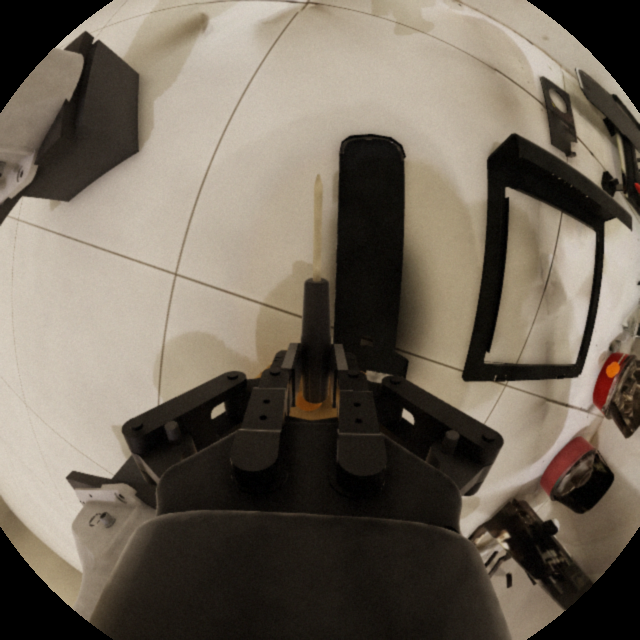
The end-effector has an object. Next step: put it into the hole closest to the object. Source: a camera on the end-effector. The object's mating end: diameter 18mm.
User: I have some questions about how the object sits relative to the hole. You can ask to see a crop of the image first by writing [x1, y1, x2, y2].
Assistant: [250, 320, 370, 440]
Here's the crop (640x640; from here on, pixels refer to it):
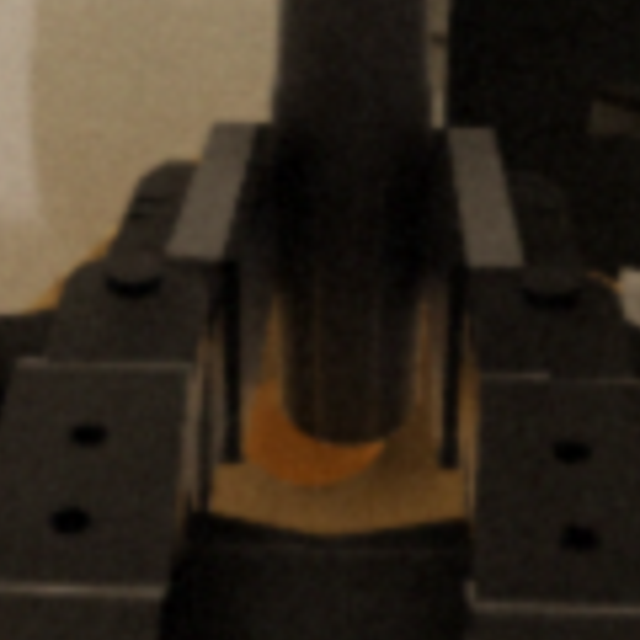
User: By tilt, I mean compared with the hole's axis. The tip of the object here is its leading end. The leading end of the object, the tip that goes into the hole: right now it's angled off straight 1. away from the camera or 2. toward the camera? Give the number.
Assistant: 2
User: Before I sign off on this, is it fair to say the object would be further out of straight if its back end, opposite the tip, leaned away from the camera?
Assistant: Yes
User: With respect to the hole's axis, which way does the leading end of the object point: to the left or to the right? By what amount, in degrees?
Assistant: right, 1.2°
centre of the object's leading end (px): [348, 411]
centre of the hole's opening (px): [311, 425]
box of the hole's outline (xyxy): [238, 371, 384, 484]
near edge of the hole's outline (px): [309, 485]
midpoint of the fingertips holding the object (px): [348, 230]
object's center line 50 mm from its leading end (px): [352, 73]
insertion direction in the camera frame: [-0.04, 0.83, 0.56]
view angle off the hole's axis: 38.2°
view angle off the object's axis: 45.8°
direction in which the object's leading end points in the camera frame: [-0.02, 0.89, 0.46]
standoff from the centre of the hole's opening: 3 mm
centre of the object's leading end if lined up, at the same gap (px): [312, 412]
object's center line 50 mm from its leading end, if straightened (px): [361, 105]
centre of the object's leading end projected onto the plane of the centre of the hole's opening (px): [347, 424]
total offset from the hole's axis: 5 mm
